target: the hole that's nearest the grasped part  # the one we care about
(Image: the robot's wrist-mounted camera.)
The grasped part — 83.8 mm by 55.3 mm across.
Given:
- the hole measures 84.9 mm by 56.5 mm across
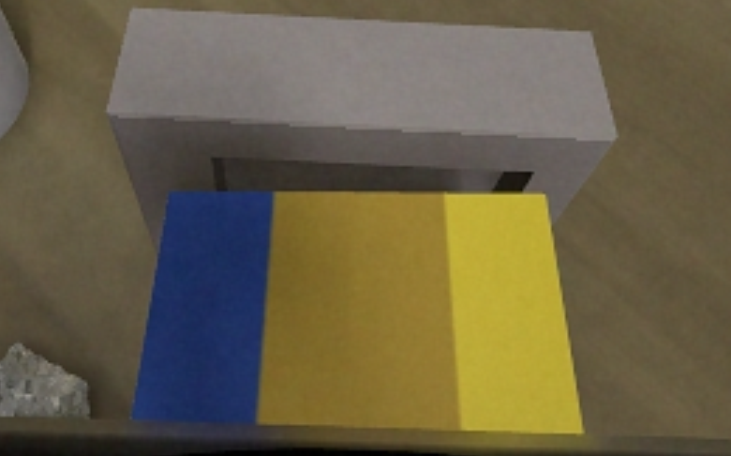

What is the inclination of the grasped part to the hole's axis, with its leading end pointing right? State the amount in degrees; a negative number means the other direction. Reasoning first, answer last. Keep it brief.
Leading end at (355, 240)
30 mm back along its center line: (354, 363)
If it were straight, that would be at (355, 362)
The difference has a component of 1.1 px left
At about 4.34 px/mm, that's 1.1 / 4.34 = 0.3 mm
Its back end leans asin(0.3 / 30) = 1° that way, so its leading end points right
Answer: +1
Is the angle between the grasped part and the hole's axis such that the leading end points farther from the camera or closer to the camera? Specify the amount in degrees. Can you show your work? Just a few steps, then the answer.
If it were straight, the grasped part would be seen about 66° from end-on
It's seen about 68° from end-on
Its back end leans 68 - 66 = 2° farther from the camera, so its leading end points closer to the camera
Answer: closer, 2°
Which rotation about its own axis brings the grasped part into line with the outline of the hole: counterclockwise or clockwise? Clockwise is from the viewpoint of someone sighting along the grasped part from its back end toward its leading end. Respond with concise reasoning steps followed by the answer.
Across its leading end, its midline runs from (193, 238) to (522, 242)
Matched to the hole, that would run from (190, 232) to (518, 249)
So it's rolled about 6° counterclockwise
Answer: clockwise
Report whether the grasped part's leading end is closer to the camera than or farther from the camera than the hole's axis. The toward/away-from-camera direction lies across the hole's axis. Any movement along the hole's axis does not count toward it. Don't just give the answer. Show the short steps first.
Leading end at (355, 240), hole at (363, 212)
Gap along the axis ≈ 18.3 mm
Pushed straight in, it lands at (355, 177)
Its miss has a component of 34.9 px closer to the camera
Scale that way ≈ 1.65 px/mm
Offset = 34.9 / 1.65 = 21.2 mm
Answer: closer
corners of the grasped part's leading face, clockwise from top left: (168, 191), (545, 193), (504, 280), (212, 276)
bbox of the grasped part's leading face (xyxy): [168, 191, 545, 280]
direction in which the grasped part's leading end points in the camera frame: [0.04, -0.83, 0.56]
